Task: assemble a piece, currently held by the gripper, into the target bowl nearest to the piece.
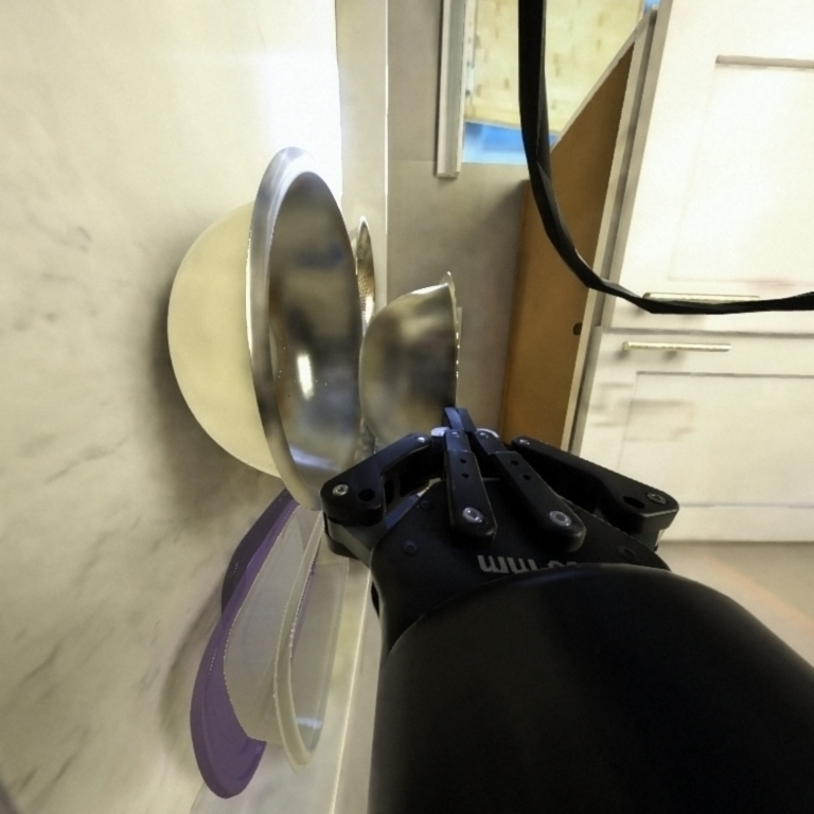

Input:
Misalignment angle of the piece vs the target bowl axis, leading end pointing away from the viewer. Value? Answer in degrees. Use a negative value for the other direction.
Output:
1
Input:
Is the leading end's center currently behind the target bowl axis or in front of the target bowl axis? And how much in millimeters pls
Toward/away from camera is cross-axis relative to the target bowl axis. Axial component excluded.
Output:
Hard to tell from this view: somewhere between 2.0 mm in front and 13.0 mm behind. A closer look or another angle would help.
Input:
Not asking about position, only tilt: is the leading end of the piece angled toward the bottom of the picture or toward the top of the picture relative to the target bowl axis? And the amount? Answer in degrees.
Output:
0°
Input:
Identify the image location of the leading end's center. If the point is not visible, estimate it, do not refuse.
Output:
[366, 377]
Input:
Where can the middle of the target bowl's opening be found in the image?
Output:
[332, 355]
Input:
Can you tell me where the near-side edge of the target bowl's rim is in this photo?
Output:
[257, 342]
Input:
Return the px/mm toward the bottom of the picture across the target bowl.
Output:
1.0
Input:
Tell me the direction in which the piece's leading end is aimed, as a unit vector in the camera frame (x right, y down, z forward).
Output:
[-1.00, -0.02, -0.01]
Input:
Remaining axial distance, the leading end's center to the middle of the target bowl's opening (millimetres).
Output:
32.1 mm
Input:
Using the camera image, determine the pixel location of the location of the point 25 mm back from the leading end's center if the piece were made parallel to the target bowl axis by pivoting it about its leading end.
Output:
[389, 378]
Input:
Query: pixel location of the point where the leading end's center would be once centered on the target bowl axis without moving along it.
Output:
[364, 356]
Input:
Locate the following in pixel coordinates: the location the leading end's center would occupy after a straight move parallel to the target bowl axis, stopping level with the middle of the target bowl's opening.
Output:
[335, 377]
